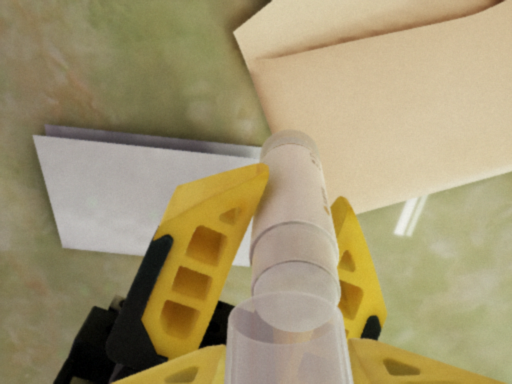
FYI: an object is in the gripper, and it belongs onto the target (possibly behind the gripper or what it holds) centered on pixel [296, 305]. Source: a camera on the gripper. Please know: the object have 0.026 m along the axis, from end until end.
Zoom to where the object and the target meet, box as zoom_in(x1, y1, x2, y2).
zoom_in(190, 204, 370, 384)
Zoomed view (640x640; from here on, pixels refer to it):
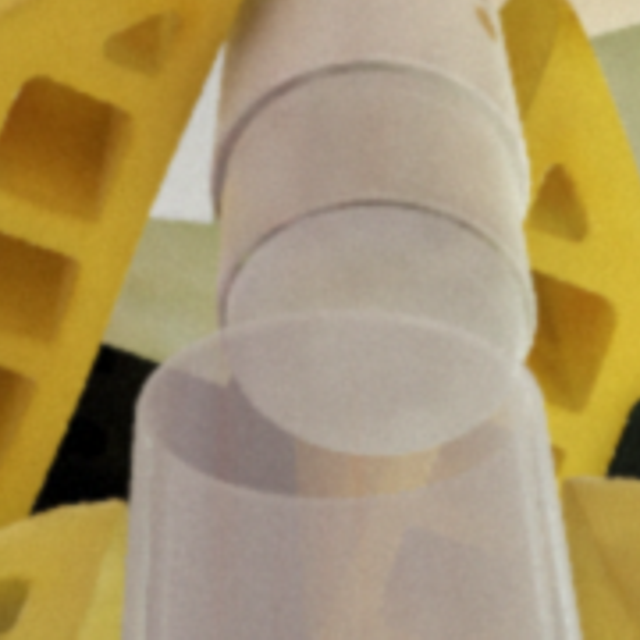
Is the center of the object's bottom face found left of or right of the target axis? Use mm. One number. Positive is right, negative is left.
-2.9
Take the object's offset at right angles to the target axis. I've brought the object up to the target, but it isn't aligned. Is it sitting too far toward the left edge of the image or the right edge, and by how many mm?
The left edge, 2.9 mm
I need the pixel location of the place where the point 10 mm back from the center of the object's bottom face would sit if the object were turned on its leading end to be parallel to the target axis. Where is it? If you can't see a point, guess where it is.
x=342, y=544
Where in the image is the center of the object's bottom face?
x=338, y=413
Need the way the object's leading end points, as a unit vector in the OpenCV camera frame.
[0.00, -0.71, 0.70]
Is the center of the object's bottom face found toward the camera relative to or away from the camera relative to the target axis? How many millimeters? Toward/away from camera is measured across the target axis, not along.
2.6 mm toward
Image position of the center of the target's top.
x=379, y=360
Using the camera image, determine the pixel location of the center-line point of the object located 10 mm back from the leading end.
x=345, y=572
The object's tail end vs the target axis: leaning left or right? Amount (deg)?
0°
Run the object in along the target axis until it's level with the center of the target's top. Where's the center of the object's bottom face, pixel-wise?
x=335, y=333
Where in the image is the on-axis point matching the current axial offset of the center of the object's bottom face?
x=385, y=442
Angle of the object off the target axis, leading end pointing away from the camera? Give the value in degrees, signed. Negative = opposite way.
-17
